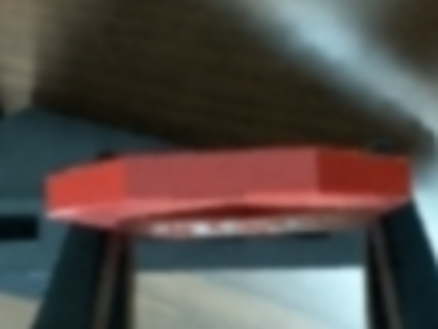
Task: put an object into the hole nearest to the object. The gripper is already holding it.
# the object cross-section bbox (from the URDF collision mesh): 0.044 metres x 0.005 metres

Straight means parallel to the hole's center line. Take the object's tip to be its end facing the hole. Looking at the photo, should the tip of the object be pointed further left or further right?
It should be pointed further left.
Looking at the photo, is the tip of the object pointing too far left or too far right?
It's pointing too far right.
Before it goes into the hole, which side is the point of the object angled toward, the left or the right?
It's angled toward the right.
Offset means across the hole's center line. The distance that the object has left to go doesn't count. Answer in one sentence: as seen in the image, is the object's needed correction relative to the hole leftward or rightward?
Its needed correction is leftward.
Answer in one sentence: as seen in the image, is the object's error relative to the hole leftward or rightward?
Its error is rightward.
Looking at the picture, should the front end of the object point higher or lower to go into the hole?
higher
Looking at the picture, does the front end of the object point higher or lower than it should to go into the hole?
lower
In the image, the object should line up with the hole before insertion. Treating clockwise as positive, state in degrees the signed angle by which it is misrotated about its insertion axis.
-2°
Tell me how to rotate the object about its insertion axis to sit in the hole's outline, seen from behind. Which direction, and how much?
Clockwise, 2 degrees
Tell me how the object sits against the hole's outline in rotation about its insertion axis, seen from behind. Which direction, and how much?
Counterclockwise, 2 degrees
